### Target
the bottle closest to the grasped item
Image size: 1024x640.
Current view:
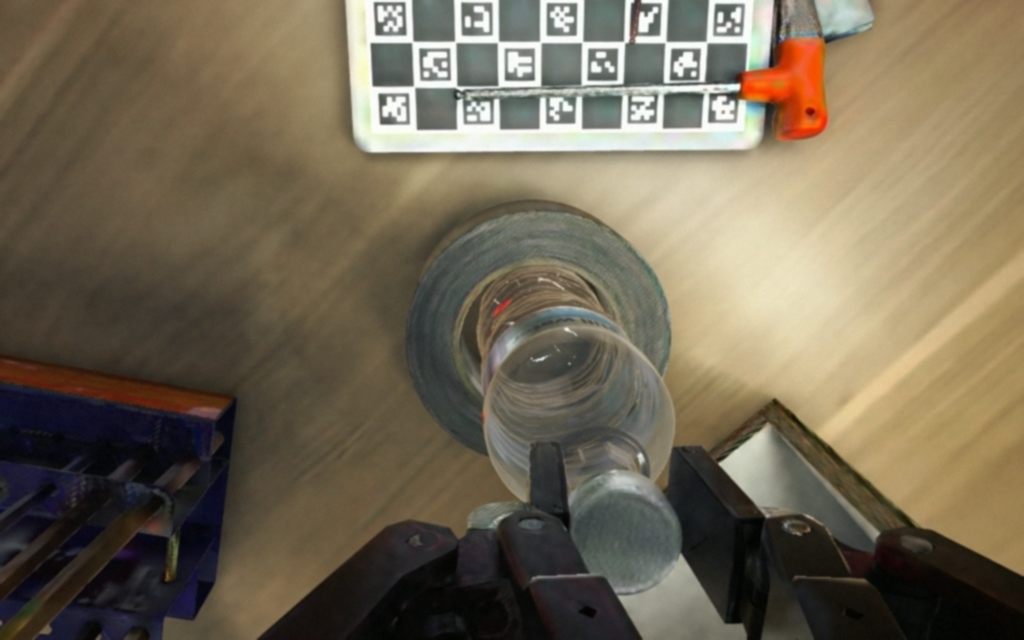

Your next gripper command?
Move the grasped item 6 mm away from the camera. Then push it straight on.
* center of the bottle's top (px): (603, 489)
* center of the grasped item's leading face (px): (616, 522)
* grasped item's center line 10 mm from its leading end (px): (625, 544)
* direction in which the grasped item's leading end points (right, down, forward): [-0.05, -0.22, 0.97]
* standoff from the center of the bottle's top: 27 mm
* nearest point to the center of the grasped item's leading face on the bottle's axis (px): (622, 544)
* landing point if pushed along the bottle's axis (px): (597, 469)
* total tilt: 2.2 degrees
